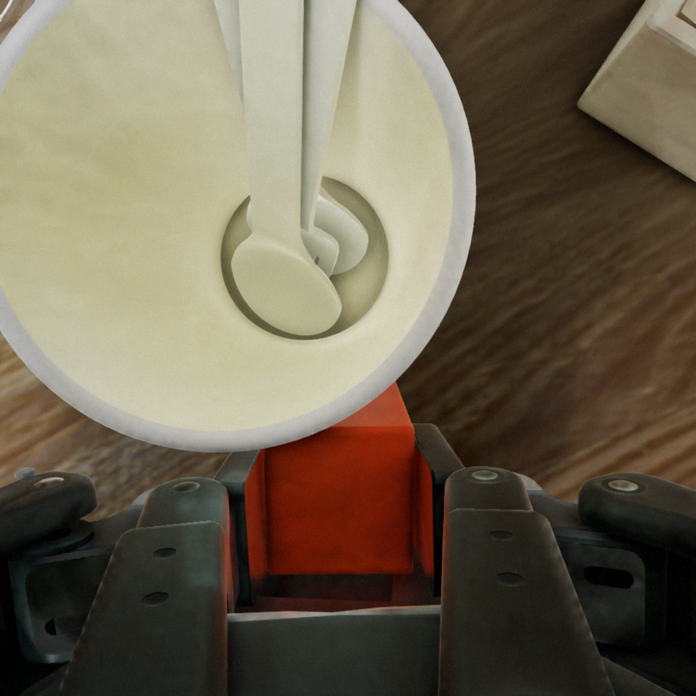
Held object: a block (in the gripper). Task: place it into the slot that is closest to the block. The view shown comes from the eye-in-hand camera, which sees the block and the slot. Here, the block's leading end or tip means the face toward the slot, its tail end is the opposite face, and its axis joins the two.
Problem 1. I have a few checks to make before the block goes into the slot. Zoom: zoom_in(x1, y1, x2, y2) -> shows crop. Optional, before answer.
zoom_in(170, 340, 510, 680)
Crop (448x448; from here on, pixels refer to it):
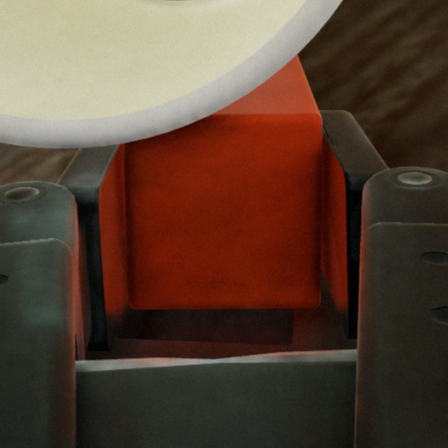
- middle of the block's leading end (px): (226, 229)
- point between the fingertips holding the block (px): (223, 173)
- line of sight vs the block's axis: 67°
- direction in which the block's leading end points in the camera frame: [0.01, 0.99, 0.15]
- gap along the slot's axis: 5.4 mm
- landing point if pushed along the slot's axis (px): (226, 258)
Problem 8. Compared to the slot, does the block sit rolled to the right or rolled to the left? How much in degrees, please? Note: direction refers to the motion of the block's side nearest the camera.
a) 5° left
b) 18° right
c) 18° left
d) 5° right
d
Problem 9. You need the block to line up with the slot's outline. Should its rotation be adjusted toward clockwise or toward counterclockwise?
It should be adjusted toward clockwise.
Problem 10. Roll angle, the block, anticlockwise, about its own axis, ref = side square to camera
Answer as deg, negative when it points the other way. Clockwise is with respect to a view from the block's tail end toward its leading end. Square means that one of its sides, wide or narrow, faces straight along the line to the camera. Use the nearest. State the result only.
-1
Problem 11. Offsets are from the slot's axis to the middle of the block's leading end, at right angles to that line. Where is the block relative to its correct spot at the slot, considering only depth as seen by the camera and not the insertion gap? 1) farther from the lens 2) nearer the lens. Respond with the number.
1
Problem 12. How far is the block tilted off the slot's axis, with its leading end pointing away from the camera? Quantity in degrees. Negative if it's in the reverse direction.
5
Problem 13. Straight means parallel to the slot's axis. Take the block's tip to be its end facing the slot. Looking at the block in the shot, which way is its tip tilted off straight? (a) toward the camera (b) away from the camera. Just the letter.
b
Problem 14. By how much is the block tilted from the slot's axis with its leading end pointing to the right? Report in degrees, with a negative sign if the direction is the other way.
0
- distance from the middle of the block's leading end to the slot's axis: 3.4 mm
